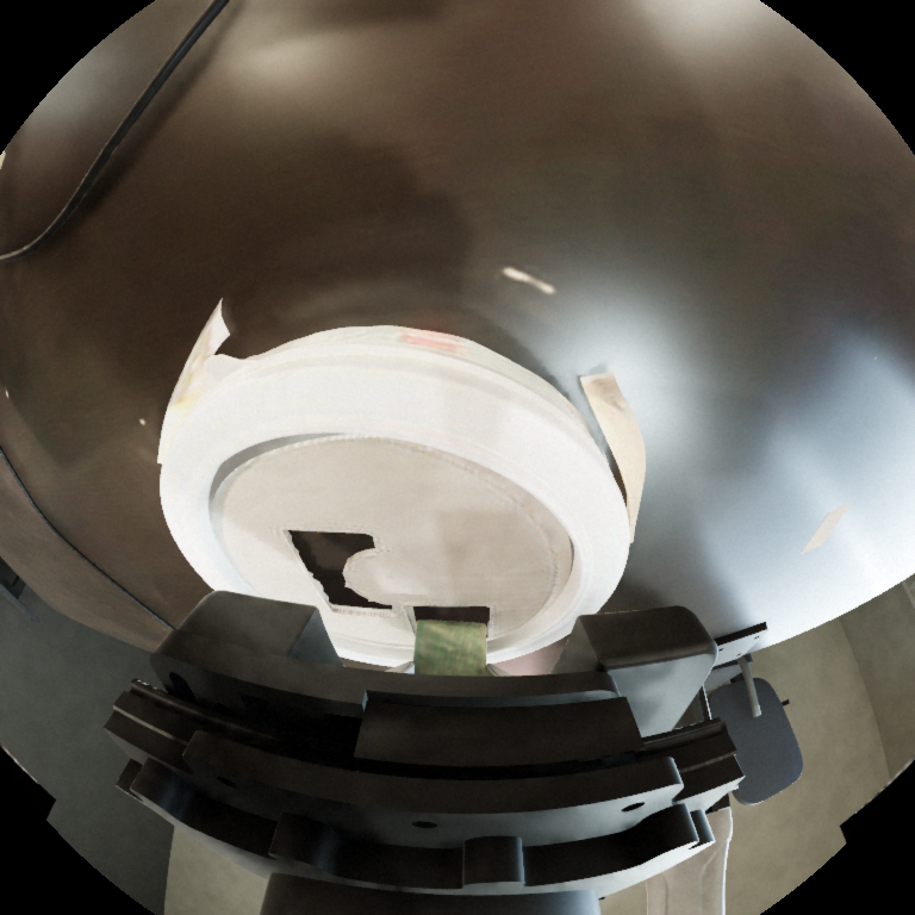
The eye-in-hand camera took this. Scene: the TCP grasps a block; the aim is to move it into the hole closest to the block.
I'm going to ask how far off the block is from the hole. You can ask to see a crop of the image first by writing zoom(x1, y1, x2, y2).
zoom(370, 530, 550, 710)
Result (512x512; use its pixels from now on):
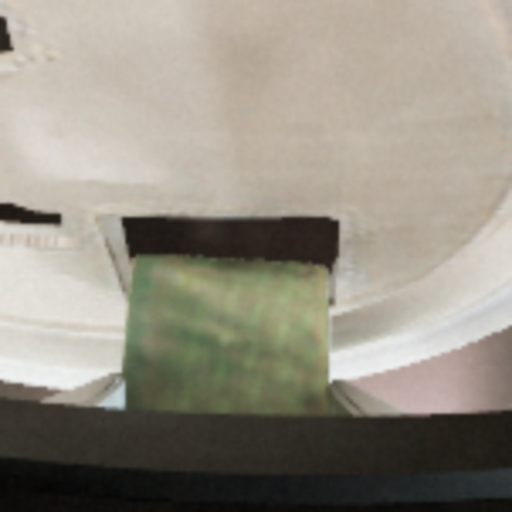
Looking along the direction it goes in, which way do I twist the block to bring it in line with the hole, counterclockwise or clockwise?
Twist it 7° counterclockwise.
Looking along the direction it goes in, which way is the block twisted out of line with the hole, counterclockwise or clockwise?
It's twisted 7° clockwise out of line.
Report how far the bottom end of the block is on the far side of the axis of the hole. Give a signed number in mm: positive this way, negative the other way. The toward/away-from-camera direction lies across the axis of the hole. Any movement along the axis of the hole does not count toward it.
3.7
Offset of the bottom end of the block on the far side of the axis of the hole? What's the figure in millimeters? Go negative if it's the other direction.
3.7
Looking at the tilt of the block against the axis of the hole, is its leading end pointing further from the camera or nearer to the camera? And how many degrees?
0°
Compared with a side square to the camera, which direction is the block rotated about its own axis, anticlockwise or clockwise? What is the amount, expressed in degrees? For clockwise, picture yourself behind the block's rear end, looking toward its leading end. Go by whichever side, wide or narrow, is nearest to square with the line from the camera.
clockwise, 2°
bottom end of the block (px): (226, 294)
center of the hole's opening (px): (224, 266)
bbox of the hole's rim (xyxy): [93, 215, 340, 306]
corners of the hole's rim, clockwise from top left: (93, 215), (340, 215), (338, 306), (128, 305)
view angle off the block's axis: 66°
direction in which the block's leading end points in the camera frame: [0.03, -0.63, 0.78]
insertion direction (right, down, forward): [0.03, -0.63, 0.77]
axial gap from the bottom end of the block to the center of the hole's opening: 3.4 mm
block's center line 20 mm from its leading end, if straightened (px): (221, 408)
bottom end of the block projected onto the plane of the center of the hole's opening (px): (227, 276)
